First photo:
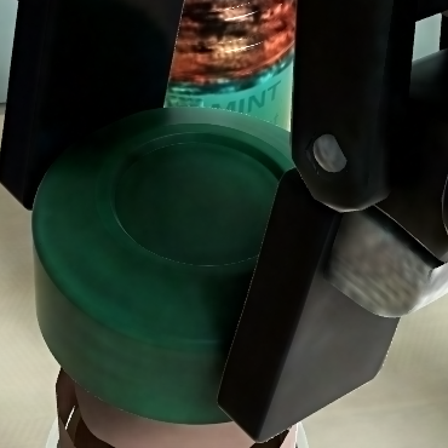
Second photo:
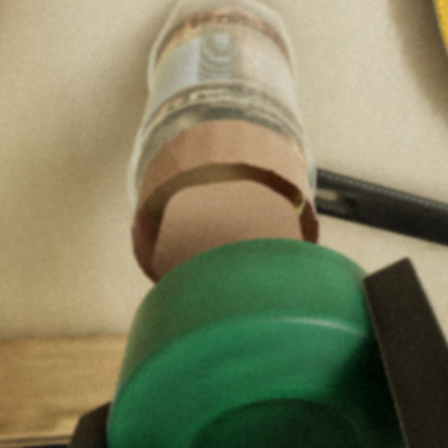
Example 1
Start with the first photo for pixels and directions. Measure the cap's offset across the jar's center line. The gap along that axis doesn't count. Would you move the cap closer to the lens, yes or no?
No
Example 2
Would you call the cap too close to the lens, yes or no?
Yes
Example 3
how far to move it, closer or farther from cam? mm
farther, 4.8 mm
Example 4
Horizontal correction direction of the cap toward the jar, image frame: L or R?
L
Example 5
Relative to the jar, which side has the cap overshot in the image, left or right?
Right
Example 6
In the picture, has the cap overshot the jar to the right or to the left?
It has overshot to the right.
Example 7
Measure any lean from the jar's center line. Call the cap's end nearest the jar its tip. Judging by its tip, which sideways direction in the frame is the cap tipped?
Left
